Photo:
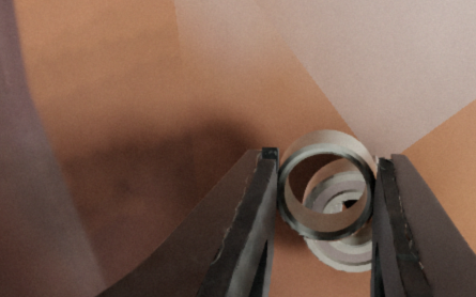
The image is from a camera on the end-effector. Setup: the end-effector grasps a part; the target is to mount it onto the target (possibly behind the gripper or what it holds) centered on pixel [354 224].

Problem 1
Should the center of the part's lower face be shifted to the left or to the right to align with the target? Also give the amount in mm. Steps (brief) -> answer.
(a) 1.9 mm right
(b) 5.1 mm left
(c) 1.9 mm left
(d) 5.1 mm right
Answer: Leading end at (327, 175), target at (354, 224)
Gap along the axis ≈ 9.3 mm
Pushed straight on, it lands at (328, 152)
Its miss has a component of 25.6 px to the left
Scale that way ≈ 5.06 px/mm
Offset = 25.6 / 5.06 = 5.1 mm
So: d
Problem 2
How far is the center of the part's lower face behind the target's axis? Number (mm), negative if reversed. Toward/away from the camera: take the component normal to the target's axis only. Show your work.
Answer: Leading end at (327, 175), target at (354, 224)
Gap along the axis ≈ 9.3 mm
Pushed straight on, it lands at (328, 152)
Its miss has a component of 70.8 px toward the viewer
Scale that way ≈ 4.79 px/mm
Offset = 70.8 / 4.79 = 14.8 mm
So: -14.8
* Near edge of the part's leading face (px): (327, 128)
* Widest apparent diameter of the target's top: 108 px
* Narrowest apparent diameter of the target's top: 101 px
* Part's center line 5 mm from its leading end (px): (326, 189)
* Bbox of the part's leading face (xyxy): [279, 128, 376, 221]
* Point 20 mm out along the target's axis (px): (356, 292)
